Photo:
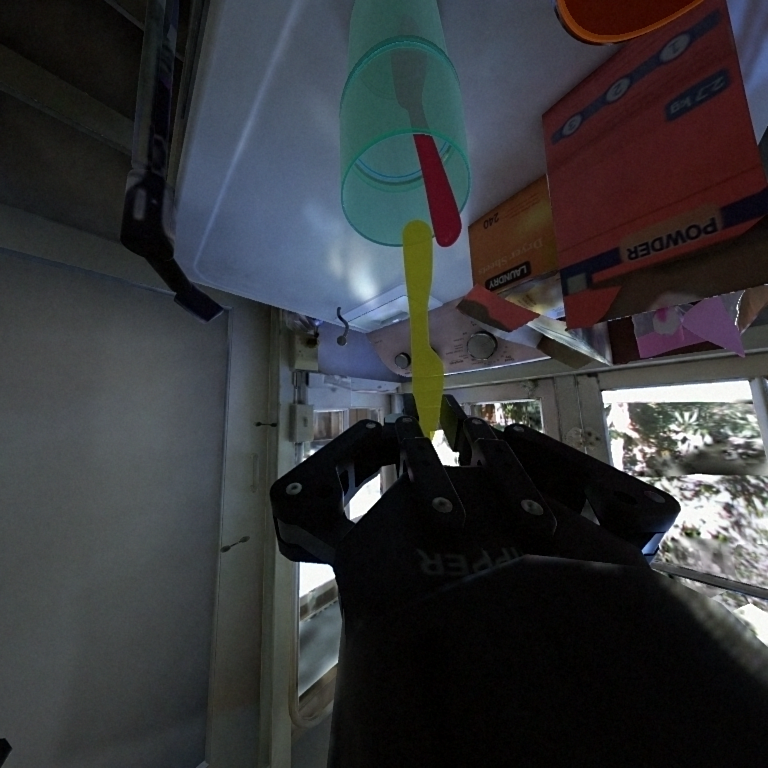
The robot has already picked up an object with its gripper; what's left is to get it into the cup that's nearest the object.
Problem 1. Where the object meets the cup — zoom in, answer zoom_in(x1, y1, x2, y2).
zoom_in(290, 90, 550, 350)
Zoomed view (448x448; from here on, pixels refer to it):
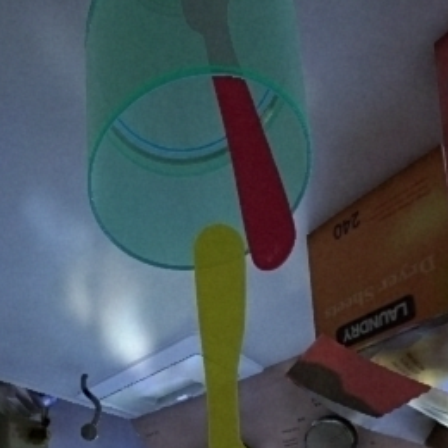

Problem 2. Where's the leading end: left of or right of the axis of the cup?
Right

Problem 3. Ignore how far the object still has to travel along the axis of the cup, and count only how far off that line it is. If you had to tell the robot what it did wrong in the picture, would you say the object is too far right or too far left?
I'd say it's too far right.

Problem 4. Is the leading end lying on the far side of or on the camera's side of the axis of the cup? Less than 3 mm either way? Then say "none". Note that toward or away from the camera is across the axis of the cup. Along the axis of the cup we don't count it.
Far side

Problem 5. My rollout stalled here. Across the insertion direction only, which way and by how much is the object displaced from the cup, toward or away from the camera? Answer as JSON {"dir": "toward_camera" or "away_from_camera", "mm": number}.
{"dir": "away_from_camera", "mm": 15.8}

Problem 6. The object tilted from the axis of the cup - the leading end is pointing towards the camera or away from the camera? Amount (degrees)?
Towards, 4.8 degrees

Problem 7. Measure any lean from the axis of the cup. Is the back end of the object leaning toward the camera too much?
No

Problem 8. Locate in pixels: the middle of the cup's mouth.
(197, 195)

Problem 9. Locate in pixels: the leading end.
(217, 224)

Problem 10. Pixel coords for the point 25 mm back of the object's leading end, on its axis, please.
(220, 281)

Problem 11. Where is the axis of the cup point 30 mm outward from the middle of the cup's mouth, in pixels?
(201, 265)

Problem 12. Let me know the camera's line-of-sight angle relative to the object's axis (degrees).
53.6 degrees

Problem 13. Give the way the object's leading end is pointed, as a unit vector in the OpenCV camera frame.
[-0.03, -1.00, 0.06]

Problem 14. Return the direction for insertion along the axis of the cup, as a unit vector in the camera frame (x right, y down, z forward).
[-0.04, -0.99, 0.14]

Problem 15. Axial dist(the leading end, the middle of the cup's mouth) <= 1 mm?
Yes

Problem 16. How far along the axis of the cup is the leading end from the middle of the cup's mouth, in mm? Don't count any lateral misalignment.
0.3 mm

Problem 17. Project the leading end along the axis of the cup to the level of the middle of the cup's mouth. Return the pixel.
(217, 224)

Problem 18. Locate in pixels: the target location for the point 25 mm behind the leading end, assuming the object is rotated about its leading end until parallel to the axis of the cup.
(221, 278)
